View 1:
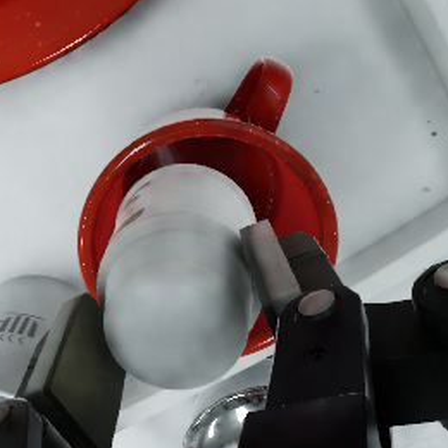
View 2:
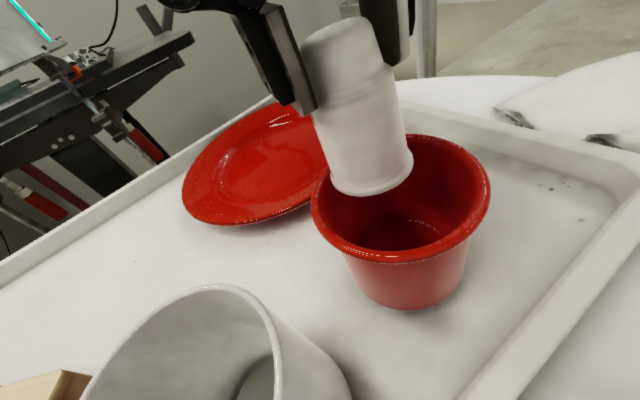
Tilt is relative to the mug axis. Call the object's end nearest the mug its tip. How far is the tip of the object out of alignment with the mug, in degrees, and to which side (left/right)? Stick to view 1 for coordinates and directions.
2 degrees, right

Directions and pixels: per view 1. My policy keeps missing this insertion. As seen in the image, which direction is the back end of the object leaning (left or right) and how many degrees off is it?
Left, 2 degrees

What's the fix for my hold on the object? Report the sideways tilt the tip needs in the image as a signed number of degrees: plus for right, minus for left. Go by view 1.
-2°

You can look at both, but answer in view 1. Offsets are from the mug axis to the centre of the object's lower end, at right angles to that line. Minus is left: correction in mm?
7 mm

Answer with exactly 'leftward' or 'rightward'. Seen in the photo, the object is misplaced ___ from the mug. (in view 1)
leftward

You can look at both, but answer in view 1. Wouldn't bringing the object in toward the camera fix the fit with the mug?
No

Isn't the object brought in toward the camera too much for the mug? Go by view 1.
Yes

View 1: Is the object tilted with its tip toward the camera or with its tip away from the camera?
It's tilted 4° with its tip away from the camera.

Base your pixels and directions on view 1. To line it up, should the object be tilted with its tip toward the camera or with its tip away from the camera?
Tilt it 4° with its tip toward the camera.
